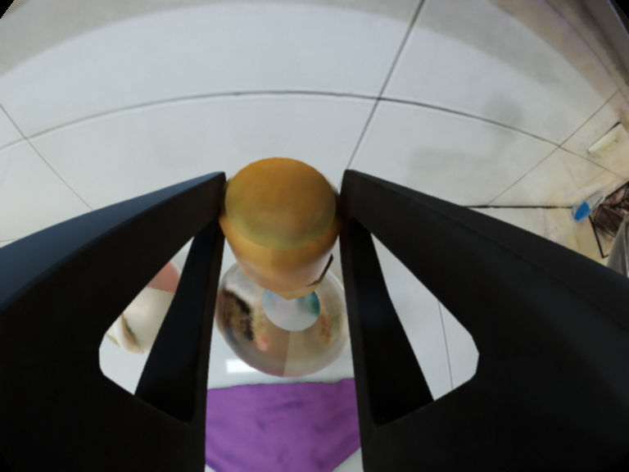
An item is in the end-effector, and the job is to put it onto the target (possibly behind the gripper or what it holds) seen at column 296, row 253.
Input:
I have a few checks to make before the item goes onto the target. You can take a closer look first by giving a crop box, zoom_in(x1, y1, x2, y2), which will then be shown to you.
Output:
zoom_in(210, 150, 390, 330)
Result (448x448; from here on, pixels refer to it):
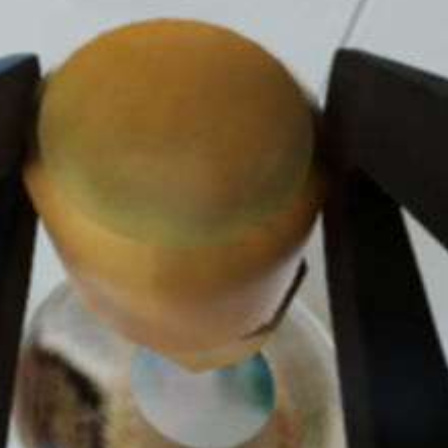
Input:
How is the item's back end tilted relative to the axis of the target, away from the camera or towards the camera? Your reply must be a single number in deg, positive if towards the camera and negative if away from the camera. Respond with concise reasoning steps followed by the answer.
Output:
If it were straight, the item would be seen about 20° from end-on
It's seen about 24° from end-on
Its back end leans 24 - 20 = 4° away from the camera, so its leading end points towards the camera
=> -4
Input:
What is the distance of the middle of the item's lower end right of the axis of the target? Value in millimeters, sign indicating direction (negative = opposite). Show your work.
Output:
Leading end at (179,236), target at (216,256)
Gap along the axis ≈ 7.6 mm
Pushed straight on, it lands at (176,253)
Its miss has a component of 38.9 px left
Scale that way ≈ 6.61 px/mm
Offset = 38.9 / 6.61 = 5.9 mm
=> -5.9
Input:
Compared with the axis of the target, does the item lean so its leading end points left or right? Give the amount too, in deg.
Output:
1 degree right
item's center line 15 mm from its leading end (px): (184,185)
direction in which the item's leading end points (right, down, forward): [-0.15, 0.44, 0.88]
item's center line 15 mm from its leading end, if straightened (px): (185,193)
